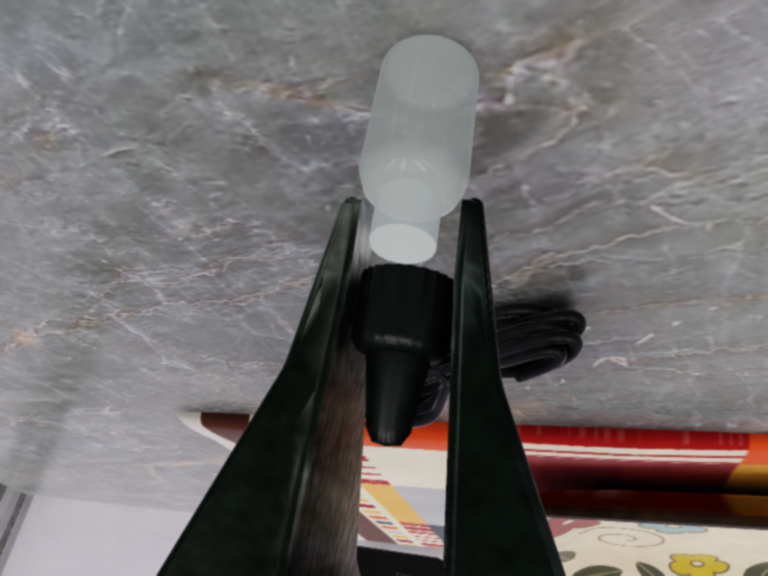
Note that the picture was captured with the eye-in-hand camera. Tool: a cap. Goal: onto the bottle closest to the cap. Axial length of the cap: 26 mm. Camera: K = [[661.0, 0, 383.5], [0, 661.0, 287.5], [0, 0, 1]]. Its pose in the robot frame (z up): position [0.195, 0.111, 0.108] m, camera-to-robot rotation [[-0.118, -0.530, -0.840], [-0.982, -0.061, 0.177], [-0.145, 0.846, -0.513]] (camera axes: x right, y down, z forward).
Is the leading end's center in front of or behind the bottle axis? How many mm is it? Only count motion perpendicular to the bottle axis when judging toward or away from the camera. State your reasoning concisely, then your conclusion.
Leading end at [409, 280], bottle at [402, 244]
Gap along the axis ≈ 9.1 mm
Pushed straight on, it lands at [416, 234]
Its miss has a component of 12.5 px toward the viewer
Scale that way ≈ 3.46 px/mm
Offset = 12.5 / 3.46 = 3.6 mm
Answer: 3.6 mm in front
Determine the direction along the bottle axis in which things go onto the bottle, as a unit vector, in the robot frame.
[0.00, 0.00, -1.00]
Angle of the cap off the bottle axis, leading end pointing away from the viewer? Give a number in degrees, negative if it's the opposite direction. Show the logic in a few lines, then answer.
If it were straight, the cap would be seen about 58° from end-on
It's seen about 72° from end-on
Its rear end leans 72 - 58 = 14° away from the viewer, so its leading end points toward the viewer
Answer: -14
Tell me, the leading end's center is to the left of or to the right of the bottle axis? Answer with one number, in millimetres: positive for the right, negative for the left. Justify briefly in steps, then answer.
Leading end at [409, 280], bottle at [402, 244]
Gap along the axis ≈ 9.1 mm
Pushed straight on, it lands at [416, 234]
Its miss has a component of 12.1 px to the right
Scale that way ≈ 5.96 px/mm
Offset = 12.1 / 5.96 = 2.0 mm
Answer: 2.0
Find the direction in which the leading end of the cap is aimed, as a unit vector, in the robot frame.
[0.24, -0.03, -0.97]
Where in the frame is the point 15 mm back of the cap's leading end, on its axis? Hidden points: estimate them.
[396, 373]
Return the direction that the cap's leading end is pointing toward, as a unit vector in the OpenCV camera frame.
[0.14, -0.95, 0.29]
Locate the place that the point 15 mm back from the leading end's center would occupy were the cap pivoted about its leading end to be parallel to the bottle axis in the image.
[396, 366]
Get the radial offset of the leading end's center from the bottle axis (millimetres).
4.1
